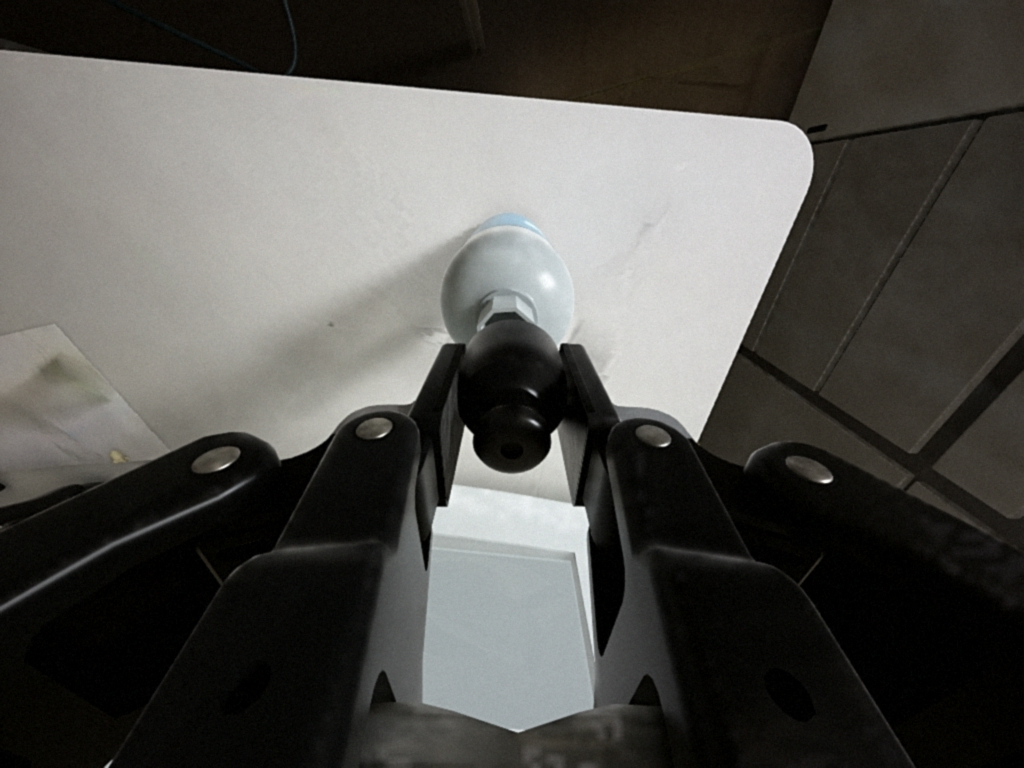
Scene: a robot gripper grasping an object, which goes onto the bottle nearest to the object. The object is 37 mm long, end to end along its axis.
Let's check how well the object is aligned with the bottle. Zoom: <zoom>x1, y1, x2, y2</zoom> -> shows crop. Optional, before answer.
<zoom>370, 250, 630, 510</zoom>
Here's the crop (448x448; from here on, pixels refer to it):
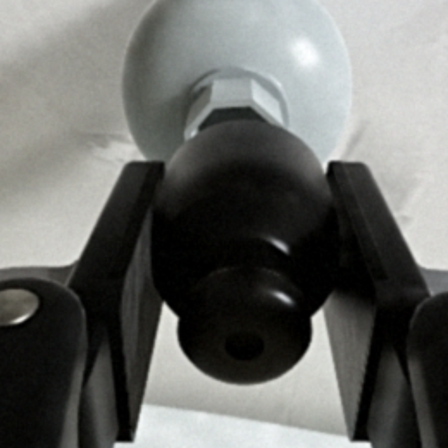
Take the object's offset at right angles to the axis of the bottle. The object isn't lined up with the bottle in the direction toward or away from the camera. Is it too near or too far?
Too near
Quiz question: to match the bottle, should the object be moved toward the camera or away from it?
Away from it
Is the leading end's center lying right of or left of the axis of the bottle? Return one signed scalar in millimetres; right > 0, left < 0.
1.9
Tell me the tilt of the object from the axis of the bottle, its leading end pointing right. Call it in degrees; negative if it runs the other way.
0.4
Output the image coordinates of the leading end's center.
(244, 196)
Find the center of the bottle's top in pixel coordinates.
(235, 148)
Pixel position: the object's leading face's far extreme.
(244, 264)
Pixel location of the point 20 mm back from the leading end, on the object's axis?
(244, 262)
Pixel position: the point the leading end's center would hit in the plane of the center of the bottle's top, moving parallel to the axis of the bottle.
(243, 134)
